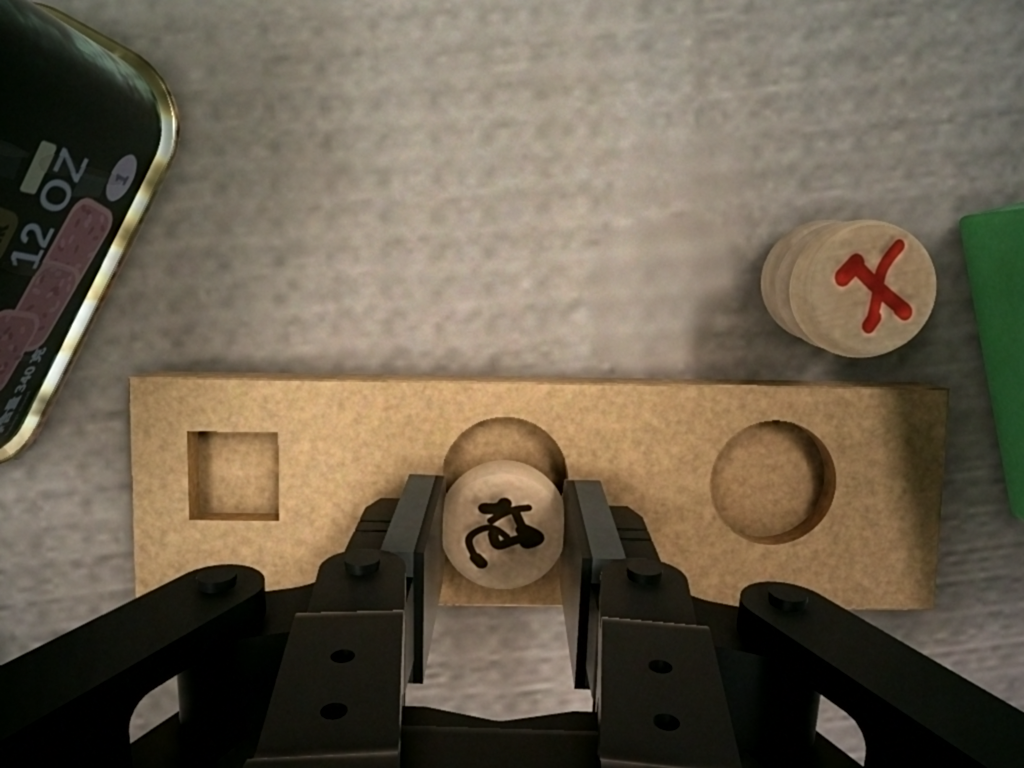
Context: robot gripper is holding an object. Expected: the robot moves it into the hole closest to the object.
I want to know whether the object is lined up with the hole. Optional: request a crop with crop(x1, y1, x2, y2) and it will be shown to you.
crop(320, 350, 650, 680)
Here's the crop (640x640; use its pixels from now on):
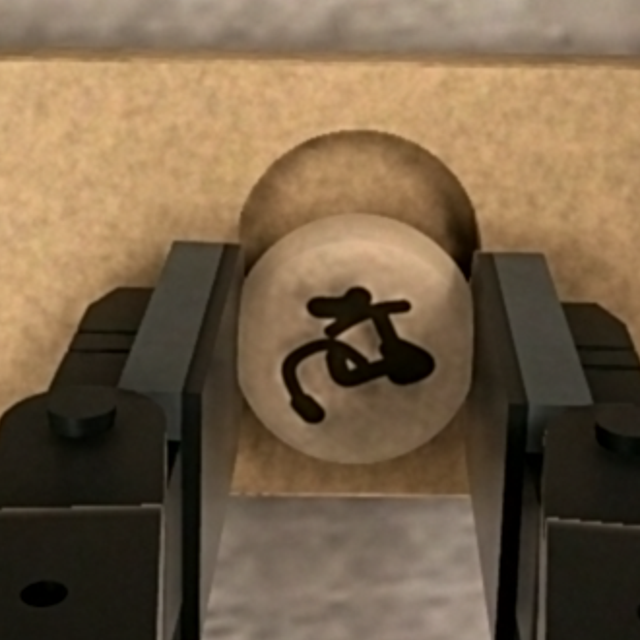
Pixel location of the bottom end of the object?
x=355, y=317
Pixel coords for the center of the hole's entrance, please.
x=358, y=251
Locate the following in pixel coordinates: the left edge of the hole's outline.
x=234, y=252
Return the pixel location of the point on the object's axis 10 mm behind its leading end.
x=355, y=358
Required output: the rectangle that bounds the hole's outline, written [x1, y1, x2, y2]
[234, 129, 481, 372]
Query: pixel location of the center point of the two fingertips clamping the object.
x=356, y=367
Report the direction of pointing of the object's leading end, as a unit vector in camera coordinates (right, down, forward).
[0.00, -0.24, 0.97]
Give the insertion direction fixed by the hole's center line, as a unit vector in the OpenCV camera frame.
[-0.01, -0.10, 0.99]
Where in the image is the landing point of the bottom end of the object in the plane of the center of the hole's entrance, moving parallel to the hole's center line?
x=355, y=313
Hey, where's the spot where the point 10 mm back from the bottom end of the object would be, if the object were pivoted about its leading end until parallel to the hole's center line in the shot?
x=356, y=344
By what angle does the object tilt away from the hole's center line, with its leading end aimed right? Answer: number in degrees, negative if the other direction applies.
1
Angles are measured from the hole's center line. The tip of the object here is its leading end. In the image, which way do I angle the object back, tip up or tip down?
Tip down
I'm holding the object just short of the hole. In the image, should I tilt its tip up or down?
Down
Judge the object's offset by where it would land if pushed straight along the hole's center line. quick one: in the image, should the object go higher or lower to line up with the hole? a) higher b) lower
a
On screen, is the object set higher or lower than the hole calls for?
lower
